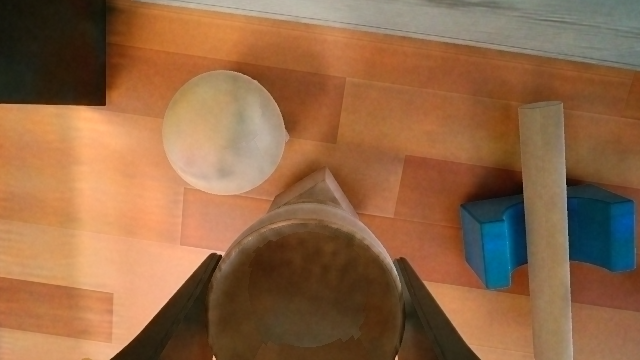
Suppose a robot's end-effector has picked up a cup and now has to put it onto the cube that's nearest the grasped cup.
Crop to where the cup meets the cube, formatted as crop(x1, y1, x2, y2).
crop(190, 80, 470, 360)
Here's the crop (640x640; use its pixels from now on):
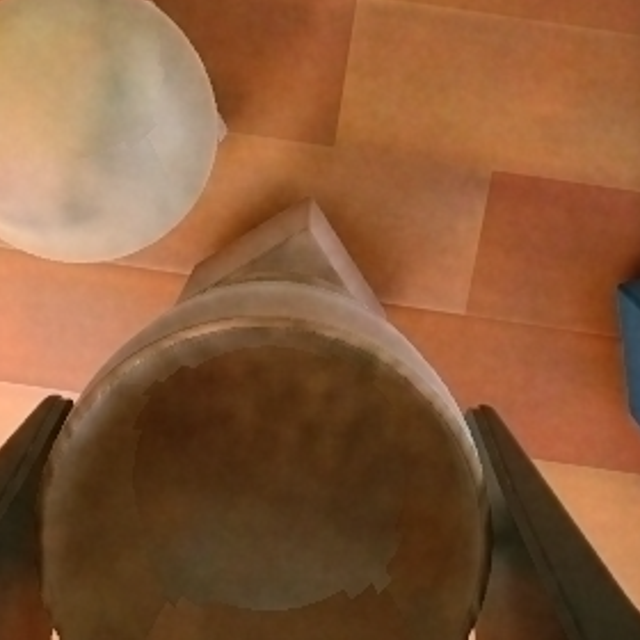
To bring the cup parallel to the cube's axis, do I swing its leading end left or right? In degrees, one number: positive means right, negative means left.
0
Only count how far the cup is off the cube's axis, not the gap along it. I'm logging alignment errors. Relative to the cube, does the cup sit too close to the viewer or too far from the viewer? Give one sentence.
It sits too far from the viewer.
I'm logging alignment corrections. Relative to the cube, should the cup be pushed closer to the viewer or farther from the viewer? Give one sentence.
It should be pushed closer to the viewer.
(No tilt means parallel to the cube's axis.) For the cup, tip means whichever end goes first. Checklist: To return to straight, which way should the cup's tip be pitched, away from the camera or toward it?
The tip should be pitched 8° toward the camera.
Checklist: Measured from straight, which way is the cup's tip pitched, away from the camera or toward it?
The tip is pitched 8° away from the camera.
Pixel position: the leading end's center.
(277, 395)
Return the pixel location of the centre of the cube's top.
(283, 338)
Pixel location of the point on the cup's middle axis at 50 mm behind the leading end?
(265, 516)
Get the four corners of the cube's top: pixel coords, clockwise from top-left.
(169, 308), (309, 227), (396, 368), (258, 444)
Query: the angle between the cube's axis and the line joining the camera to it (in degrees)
20°
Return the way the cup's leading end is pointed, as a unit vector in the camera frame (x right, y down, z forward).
[0.00, -0.09, 1.00]
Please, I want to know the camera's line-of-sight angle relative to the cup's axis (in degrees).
15°
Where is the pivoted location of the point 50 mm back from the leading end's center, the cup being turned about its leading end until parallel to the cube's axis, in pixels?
(253, 575)
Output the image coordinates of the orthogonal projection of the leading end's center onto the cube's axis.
(279, 364)
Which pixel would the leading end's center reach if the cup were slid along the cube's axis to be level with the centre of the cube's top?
(280, 367)
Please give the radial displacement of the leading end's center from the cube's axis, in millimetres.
5 mm
